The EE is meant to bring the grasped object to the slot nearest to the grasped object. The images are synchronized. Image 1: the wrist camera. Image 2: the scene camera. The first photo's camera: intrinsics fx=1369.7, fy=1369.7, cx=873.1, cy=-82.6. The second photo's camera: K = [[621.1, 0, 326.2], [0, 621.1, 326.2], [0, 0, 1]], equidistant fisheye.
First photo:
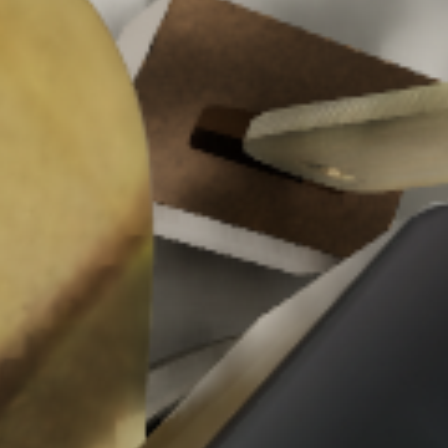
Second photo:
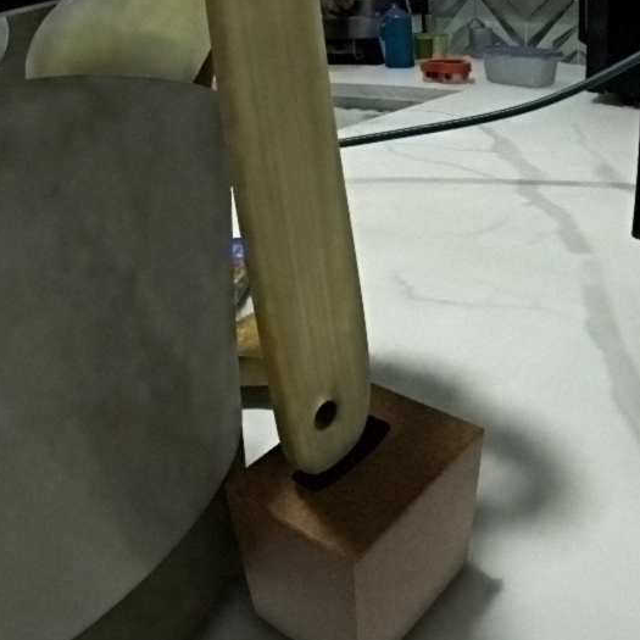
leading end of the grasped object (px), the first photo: (292, 158)
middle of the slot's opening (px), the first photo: (277, 147)
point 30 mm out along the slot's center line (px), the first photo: (322, 132)
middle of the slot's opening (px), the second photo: (345, 451)
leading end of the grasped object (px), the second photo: (333, 456)
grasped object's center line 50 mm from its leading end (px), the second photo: (311, 283)
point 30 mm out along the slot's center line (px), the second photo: (339, 352)
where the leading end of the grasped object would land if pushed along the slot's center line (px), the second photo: (333, 457)
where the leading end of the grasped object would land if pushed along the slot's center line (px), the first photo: (291, 158)
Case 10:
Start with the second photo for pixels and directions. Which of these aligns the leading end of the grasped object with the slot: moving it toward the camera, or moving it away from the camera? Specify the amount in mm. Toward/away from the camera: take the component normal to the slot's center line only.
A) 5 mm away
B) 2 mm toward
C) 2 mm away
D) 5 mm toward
C
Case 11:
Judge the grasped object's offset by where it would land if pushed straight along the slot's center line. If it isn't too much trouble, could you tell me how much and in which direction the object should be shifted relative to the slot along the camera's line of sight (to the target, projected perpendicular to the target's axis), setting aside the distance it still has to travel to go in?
2 mm away from the camera
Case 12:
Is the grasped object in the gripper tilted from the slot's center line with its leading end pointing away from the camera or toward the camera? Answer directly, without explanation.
away
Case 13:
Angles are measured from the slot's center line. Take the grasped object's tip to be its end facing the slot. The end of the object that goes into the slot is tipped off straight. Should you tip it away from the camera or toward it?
toward
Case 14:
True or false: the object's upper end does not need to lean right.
false
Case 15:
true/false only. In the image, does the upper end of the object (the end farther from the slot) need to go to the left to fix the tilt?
false
